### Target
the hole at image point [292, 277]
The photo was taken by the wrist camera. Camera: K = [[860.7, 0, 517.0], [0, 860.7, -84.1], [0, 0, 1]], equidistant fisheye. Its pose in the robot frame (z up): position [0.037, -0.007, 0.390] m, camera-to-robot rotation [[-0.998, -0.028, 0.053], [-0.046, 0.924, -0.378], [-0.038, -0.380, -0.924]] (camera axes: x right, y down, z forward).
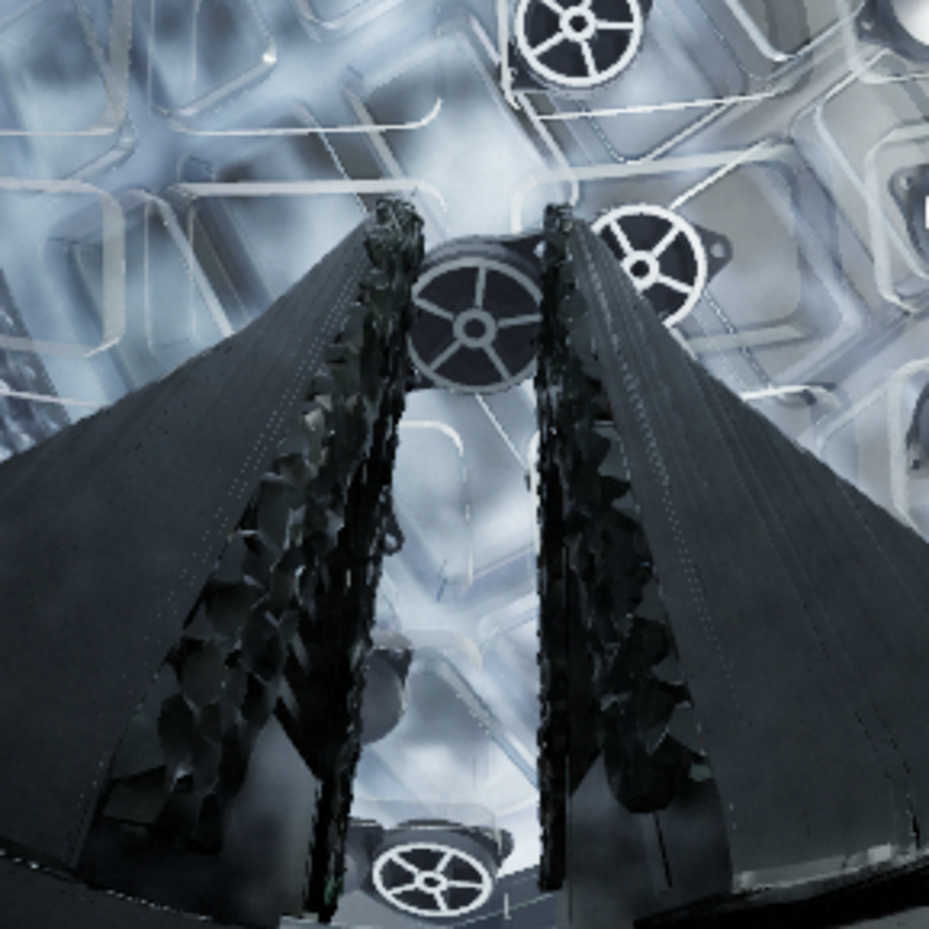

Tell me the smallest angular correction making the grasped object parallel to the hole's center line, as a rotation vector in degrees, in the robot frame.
[18, 2, 0]
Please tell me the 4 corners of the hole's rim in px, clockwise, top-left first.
[148, 179], [446, 173], [458, 375], [151, 368]
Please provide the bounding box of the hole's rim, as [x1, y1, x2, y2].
[148, 173, 458, 375]
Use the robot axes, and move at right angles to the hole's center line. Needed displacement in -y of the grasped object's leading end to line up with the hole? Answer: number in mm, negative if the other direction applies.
1
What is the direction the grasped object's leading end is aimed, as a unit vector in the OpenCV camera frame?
[0.01, 0.08, 1.00]
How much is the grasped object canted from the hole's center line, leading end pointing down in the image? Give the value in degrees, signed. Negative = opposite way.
-18
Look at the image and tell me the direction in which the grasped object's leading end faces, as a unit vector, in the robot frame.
[0.04, -0.31, -0.95]
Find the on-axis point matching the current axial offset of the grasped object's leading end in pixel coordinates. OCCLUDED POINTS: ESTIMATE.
[281, 278]
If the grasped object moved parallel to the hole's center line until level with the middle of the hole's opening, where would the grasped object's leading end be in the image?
[481, 305]
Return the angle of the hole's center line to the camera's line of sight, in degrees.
17°
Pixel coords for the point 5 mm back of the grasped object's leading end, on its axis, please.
[475, 323]
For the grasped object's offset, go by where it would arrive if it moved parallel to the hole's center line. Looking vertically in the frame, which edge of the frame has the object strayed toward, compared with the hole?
The bottom edge
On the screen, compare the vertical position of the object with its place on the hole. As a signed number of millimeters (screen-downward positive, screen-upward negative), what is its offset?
+3 mm
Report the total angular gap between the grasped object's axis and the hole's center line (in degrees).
18°
